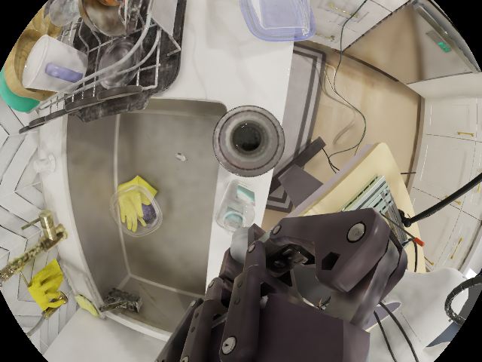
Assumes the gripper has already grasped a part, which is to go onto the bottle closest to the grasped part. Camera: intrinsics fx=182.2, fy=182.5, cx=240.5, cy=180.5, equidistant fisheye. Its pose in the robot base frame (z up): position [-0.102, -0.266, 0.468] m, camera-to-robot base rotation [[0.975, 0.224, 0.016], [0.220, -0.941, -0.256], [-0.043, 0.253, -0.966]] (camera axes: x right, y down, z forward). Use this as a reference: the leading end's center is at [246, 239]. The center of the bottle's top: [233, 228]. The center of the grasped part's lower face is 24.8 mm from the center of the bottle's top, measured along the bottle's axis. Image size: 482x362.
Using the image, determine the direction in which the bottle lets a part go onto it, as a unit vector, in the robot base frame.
[0.00, 0.00, -1.00]
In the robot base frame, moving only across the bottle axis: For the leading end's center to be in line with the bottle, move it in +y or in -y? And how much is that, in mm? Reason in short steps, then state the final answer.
Move right ≈ -12.2 mm, along [0.99, 0.13, 0.00]
Move away from the camera ≈ 5.6 mm, along [0.13, -0.99, 0.00]
y: -12.2 × 0.13 + 5.6 × -0.99 = -7.1 mm
So: 7.1 mm -y
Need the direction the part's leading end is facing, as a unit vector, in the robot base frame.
[0.00, -0.08, -1.00]
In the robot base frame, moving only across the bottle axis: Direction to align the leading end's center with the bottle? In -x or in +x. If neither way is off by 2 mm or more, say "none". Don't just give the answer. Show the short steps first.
Move right ≈ -12.2 mm, along [0.99, 0.13, 0.00]
Move away from the camera ≈ 5.6 mm, along [0.13, -0.99, 0.00]
x: -12.2 × 0.99 + 5.6 × 0.13 = -11.4 mm
So: -x
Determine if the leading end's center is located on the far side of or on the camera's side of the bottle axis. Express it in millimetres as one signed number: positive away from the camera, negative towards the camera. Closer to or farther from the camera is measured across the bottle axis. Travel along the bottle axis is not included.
-5.6
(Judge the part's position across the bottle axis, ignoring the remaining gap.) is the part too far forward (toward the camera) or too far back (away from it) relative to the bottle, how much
too far forward, 5.6 mm
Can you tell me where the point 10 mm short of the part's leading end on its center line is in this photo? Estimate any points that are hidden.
[246, 245]
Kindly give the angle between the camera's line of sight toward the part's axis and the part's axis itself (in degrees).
29
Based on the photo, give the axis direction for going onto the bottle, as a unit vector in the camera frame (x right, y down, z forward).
[0.04, -0.25, 0.97]
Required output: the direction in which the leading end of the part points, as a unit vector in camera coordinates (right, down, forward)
[0.02, -0.18, 0.98]
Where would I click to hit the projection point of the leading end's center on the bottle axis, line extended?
[230, 243]
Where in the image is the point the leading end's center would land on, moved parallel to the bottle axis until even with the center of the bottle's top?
[246, 224]
